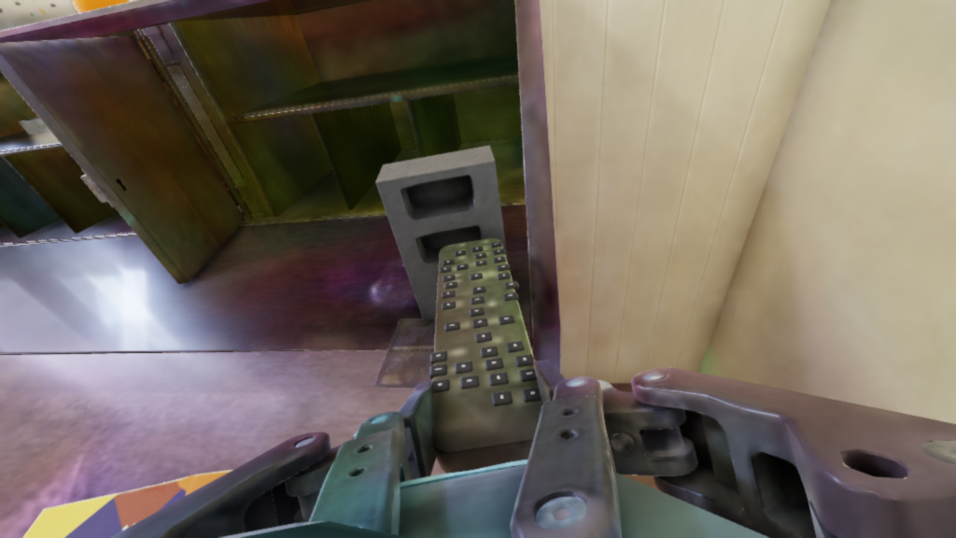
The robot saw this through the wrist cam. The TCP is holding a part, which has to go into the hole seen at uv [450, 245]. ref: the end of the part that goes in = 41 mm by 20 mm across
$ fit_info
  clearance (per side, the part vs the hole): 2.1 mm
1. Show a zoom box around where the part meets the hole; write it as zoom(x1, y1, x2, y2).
zoom(300, 170, 620, 490)
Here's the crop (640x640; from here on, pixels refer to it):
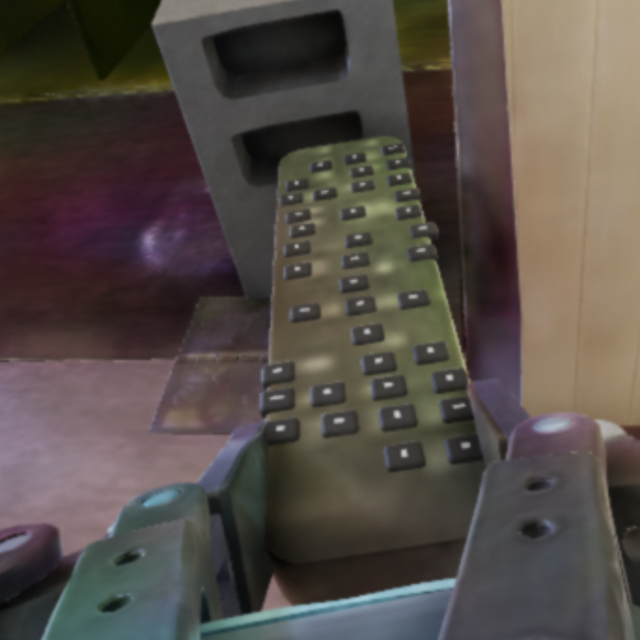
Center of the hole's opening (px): (301, 150)
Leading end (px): (343, 164)
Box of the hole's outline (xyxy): [229, 109, 369, 188]
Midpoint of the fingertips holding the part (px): (376, 450)
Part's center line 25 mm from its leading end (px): (348, 203)
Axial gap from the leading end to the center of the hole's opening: 12.5 mm
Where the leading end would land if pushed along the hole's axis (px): (341, 145)
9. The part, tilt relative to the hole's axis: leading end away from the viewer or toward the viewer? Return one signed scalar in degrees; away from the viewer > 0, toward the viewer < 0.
4.3
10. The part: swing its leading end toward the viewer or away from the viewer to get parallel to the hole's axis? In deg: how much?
Toward, 4.3°
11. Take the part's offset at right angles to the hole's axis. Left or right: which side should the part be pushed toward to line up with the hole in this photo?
left
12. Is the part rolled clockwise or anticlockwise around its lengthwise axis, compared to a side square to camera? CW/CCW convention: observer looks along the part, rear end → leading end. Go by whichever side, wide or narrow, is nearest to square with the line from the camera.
Anticlockwise
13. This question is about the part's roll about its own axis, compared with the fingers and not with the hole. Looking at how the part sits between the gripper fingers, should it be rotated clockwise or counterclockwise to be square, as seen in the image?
Counterclockwise
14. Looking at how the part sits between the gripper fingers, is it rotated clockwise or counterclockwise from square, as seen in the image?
Clockwise
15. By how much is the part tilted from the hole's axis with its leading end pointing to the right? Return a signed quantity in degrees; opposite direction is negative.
0.1
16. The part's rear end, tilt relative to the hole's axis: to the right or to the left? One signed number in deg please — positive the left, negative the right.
0.1
